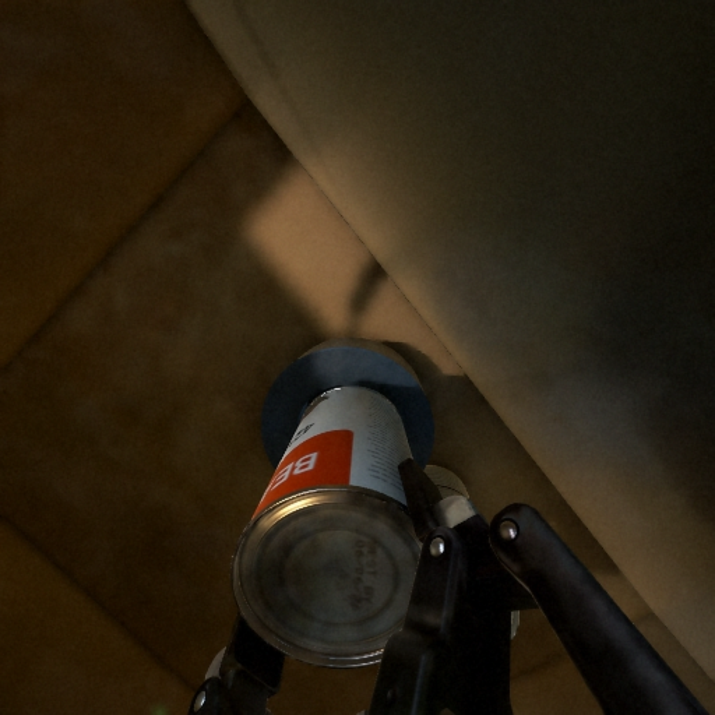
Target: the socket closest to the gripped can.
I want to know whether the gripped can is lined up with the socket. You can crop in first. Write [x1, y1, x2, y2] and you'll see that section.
[180, 340, 480, 640]
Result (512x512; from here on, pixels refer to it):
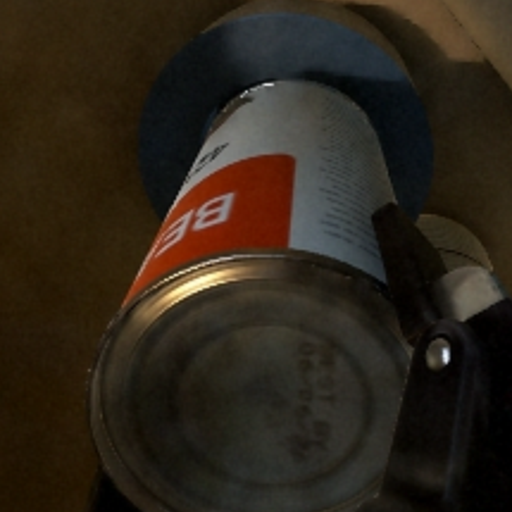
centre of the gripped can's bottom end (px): x=292, y=165
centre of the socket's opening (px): x=282, y=160
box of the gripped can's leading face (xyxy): [202, 78, 383, 246]
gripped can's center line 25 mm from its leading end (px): x=289, y=197
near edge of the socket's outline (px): x=299, y=81
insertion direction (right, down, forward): [0.07, -0.21, 0.98]
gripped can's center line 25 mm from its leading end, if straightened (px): x=286, y=197
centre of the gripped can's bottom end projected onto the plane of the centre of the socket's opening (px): x=296, y=148
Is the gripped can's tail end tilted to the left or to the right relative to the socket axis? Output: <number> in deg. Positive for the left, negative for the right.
-3
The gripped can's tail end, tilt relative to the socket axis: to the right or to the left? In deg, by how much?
3° right
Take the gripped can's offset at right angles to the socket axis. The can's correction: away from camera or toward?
Away from the camera.
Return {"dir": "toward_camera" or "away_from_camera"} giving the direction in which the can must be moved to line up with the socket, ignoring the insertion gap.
{"dir": "away_from_camera"}
